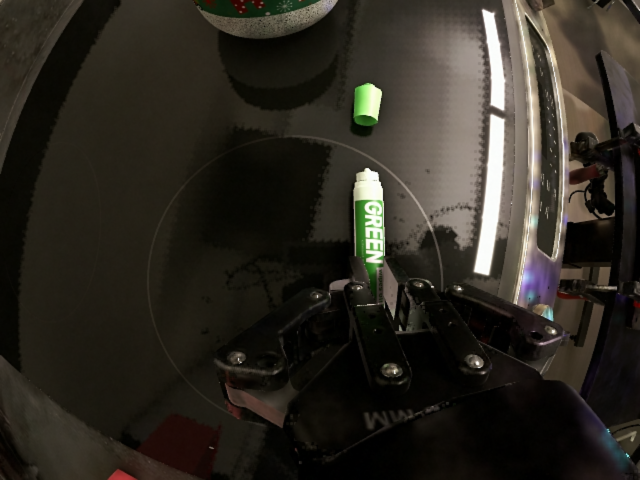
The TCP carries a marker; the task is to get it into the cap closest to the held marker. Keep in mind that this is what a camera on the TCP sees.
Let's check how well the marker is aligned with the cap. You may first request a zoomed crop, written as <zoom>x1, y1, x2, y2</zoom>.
<zoom>300, 90, 470, 260</zoom>
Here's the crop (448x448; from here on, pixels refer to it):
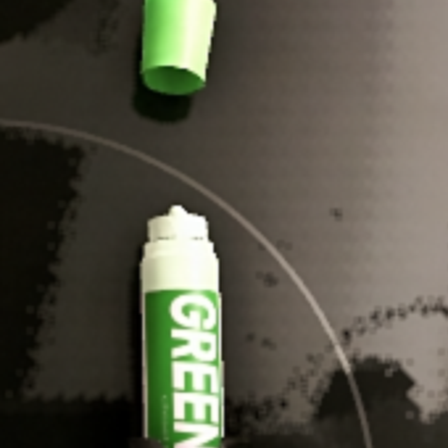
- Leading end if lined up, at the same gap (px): (157, 208)
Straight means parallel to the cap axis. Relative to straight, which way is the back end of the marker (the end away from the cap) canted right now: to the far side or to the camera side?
Far side
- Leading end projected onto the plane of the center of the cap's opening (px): (190, 76)
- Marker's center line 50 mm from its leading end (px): (183, 420)
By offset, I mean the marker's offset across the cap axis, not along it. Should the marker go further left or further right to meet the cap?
left
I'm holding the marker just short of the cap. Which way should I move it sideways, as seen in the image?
Left.
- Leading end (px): (176, 206)
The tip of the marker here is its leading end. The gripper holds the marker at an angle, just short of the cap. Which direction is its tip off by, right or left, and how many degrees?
Left, 9.0 degrees
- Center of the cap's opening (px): (172, 80)
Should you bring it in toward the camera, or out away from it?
Out away from it
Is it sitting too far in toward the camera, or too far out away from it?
Too far in toward the camera
